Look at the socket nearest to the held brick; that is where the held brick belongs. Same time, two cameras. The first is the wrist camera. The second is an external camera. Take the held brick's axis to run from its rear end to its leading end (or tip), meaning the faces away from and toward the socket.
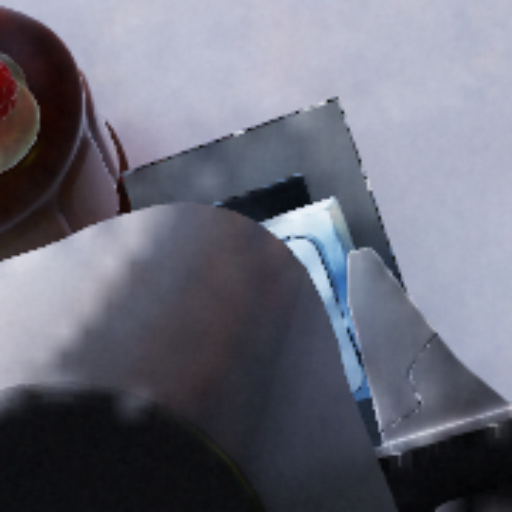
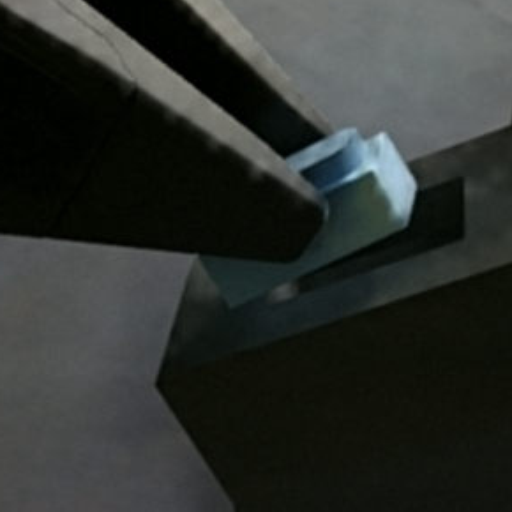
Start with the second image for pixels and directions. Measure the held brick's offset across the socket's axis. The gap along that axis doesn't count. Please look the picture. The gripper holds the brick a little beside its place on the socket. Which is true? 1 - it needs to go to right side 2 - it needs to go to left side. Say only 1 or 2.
1
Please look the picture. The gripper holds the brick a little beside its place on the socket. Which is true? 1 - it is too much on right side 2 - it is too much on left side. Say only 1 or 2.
2
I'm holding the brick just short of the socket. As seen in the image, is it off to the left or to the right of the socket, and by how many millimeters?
To the left, 6.2 mm
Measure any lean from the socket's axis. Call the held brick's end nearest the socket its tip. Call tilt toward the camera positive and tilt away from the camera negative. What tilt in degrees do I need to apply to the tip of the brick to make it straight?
-10.7°
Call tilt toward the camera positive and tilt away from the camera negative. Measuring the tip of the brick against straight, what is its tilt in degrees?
+10.7°
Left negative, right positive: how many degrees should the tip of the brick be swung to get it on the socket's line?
-3.1°
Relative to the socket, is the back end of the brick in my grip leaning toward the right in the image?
No
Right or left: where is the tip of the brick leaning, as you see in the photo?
right
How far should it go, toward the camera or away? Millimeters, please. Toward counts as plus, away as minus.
-4.0 mm
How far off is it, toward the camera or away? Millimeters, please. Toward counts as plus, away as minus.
+4.0 mm
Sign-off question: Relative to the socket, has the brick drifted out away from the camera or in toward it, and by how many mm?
In toward the camera, 4.0 mm
